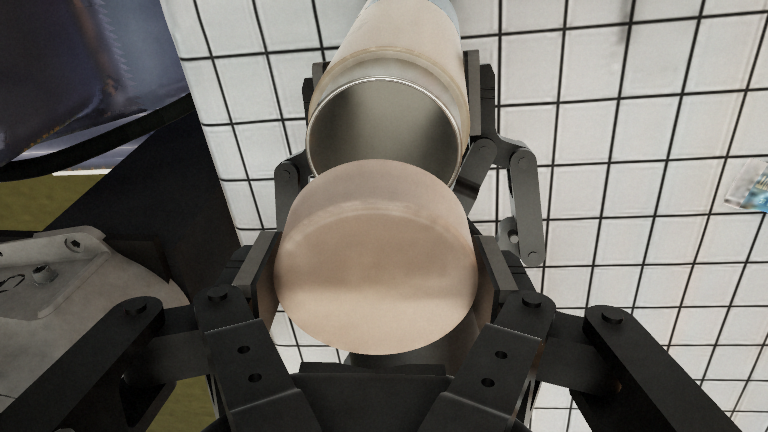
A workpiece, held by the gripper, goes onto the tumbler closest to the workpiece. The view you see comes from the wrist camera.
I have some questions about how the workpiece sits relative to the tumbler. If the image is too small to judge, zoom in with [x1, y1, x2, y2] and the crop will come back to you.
[200, 0, 620, 420]
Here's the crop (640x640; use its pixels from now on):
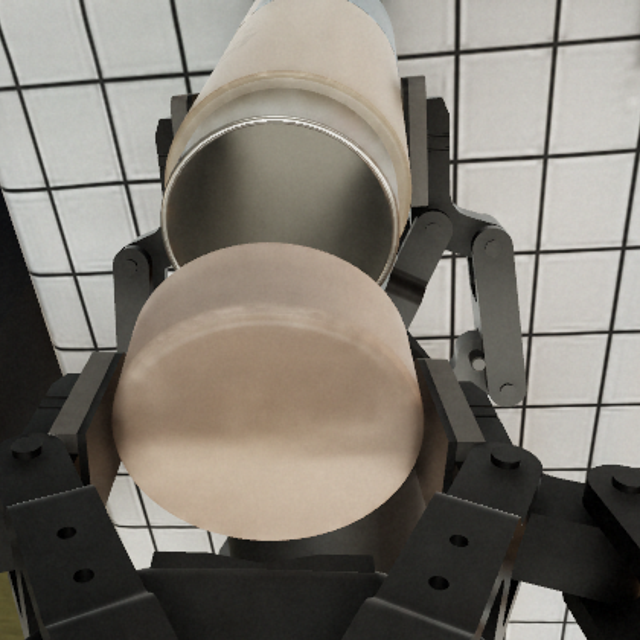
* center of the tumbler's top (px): (278, 234)
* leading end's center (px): (270, 363)
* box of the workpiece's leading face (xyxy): [132, 241, 408, 463]
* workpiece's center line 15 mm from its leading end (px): (268, 406)
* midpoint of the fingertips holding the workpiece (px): (269, 394)
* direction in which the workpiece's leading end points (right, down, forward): [0.01, -0.57, 0.82]
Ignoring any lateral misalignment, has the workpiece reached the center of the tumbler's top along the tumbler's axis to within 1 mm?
no
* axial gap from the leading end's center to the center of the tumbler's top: 19 mm
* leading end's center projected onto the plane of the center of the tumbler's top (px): (278, 318)
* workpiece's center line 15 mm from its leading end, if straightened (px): (262, 405)
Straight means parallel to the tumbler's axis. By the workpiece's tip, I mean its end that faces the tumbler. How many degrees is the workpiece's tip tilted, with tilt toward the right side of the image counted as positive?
-5°
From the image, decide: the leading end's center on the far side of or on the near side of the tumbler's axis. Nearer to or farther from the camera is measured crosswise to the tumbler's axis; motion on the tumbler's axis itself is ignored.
far side
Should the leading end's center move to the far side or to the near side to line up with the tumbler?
near side
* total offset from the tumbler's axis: 24 mm
